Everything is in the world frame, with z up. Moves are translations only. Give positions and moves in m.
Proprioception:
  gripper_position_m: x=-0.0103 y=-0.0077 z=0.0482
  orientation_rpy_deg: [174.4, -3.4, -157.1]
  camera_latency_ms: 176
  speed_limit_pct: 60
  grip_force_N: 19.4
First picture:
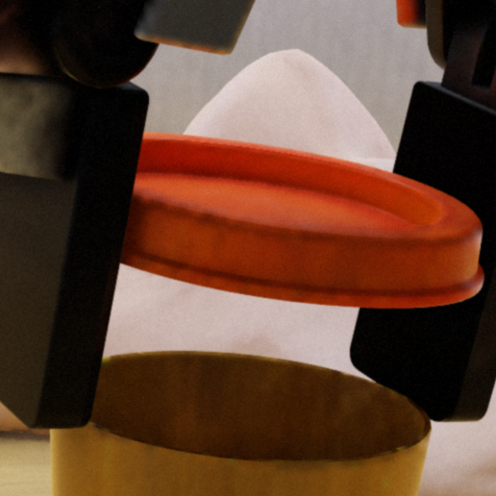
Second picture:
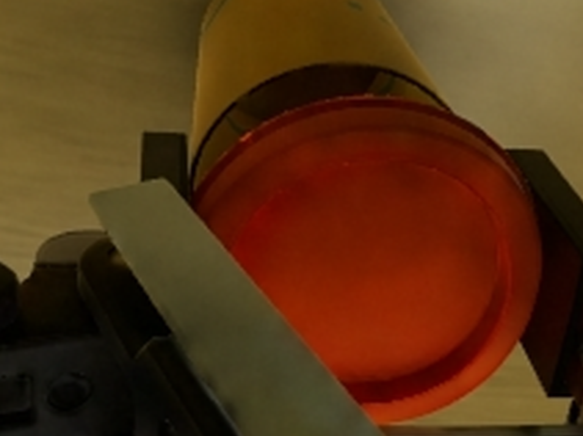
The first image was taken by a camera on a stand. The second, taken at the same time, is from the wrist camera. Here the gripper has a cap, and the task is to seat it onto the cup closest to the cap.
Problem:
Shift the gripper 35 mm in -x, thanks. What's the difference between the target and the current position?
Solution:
x=-0.0350 y=0.0000 z=0.0000
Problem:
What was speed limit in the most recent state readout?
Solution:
60%
